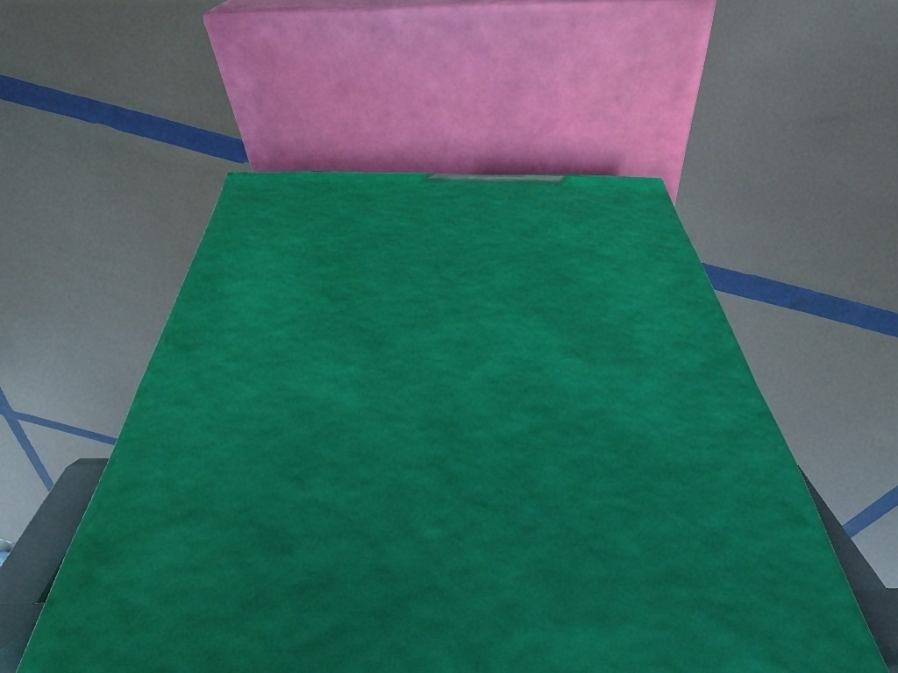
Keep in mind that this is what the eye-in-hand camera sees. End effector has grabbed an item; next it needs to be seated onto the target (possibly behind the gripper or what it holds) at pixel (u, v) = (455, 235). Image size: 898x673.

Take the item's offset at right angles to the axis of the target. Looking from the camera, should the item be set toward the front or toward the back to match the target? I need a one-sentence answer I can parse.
It should be set toward the front.
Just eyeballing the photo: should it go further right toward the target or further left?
It should go further left.
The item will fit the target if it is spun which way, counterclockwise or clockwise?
counterclockwise
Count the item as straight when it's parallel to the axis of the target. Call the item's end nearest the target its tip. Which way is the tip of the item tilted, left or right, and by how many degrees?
Left, 14 degrees
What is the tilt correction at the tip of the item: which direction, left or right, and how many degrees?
Right, 14°
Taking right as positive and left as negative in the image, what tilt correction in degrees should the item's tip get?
14°
